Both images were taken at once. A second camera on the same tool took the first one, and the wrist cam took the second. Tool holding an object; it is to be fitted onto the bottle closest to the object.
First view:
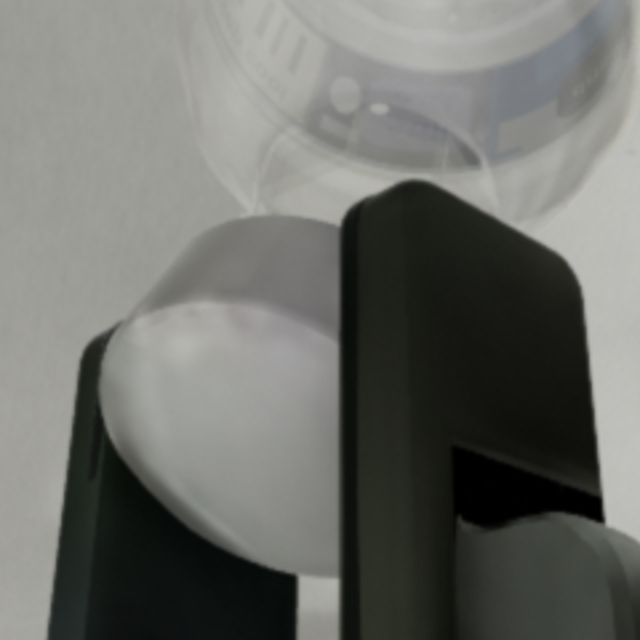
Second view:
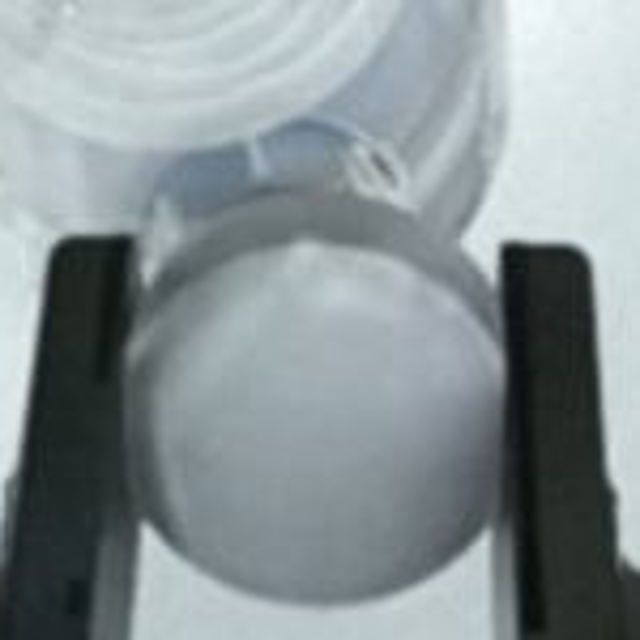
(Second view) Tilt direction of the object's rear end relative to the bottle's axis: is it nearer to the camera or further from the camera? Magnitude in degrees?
nearer, 9.4 degrees
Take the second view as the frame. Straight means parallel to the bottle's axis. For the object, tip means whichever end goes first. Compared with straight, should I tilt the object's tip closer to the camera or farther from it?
Closer to the camera.
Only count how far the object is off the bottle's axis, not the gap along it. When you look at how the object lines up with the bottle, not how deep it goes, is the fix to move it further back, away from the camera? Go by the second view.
Yes
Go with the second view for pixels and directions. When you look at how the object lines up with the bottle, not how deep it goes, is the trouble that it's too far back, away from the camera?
No
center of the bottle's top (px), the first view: x=363, y=260
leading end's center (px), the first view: x=319, y=352
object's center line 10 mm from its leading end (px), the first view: x=273, y=434
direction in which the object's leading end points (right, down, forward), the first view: [0.32, -0.53, 0.79]
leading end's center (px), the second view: x=320, y=366
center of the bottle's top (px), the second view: x=290, y=295
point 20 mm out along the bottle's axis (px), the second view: x=329, y=422
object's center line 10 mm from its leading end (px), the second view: x=315, y=423
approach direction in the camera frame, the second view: [-0.10, -0.47, 0.88]
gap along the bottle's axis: 16 mm
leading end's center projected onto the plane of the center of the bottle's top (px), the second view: x=289, y=268
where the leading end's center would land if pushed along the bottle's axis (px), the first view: x=345, y=242
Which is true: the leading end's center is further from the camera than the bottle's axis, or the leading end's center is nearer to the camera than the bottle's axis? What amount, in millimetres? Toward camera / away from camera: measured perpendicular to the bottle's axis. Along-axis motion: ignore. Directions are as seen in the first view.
nearer, 2 mm
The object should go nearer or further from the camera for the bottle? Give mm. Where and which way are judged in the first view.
Further, 2 mm.
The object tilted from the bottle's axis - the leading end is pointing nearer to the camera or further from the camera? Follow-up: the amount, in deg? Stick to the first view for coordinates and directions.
nearer, 4.3 degrees
